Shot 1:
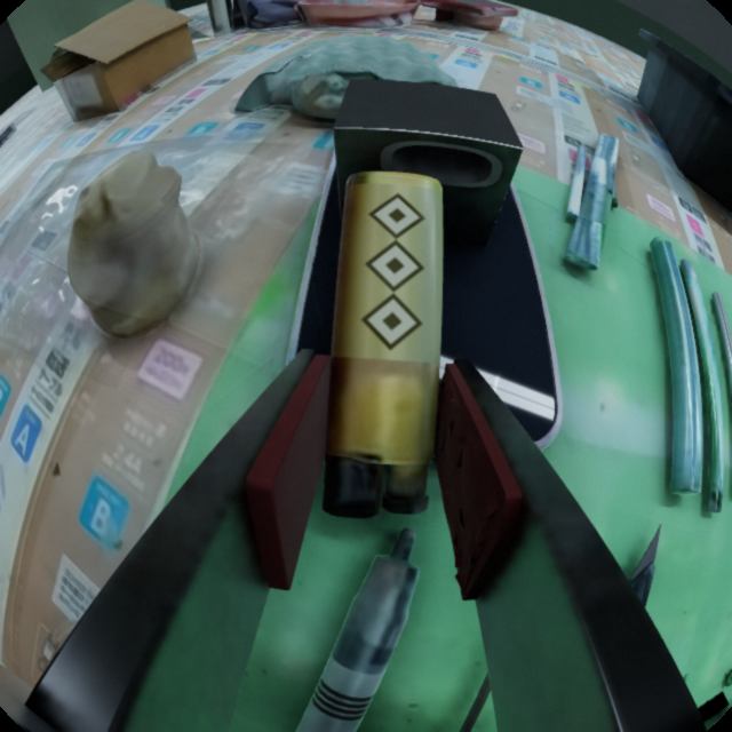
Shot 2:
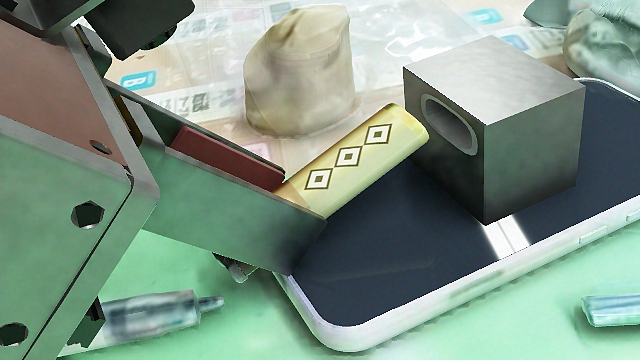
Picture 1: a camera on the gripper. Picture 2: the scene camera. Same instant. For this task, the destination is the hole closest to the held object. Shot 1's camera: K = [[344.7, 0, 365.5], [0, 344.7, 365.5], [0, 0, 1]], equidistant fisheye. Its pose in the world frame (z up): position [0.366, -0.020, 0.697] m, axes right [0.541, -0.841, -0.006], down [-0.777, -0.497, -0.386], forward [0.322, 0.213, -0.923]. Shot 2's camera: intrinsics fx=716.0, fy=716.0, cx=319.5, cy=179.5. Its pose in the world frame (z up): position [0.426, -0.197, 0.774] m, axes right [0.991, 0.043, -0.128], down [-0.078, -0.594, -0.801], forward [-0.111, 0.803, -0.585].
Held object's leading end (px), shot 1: x=394, y=179
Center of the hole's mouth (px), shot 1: x=442, y=164
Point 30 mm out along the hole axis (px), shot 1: x=451, y=243
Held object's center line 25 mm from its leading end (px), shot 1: x=390, y=269
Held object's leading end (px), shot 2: x=410, y=119
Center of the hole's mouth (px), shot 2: x=447, y=123
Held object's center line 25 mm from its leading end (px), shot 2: x=353, y=162
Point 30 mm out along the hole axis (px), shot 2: x=368, y=154
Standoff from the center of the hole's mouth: 6.7 mm
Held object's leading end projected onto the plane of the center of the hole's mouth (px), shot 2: x=427, y=112
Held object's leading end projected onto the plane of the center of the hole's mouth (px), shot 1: x=395, y=165
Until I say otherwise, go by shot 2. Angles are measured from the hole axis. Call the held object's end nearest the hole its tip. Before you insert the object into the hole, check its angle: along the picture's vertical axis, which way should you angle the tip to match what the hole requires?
Down
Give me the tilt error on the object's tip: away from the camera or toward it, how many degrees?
Toward the camera, 12°
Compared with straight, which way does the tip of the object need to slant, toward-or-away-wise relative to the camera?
Away from the camera
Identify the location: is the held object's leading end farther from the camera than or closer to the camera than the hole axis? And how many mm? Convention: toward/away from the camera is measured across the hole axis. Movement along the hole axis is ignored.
11.1 mm farther
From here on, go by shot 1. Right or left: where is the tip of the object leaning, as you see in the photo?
right
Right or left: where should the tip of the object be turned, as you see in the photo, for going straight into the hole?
left
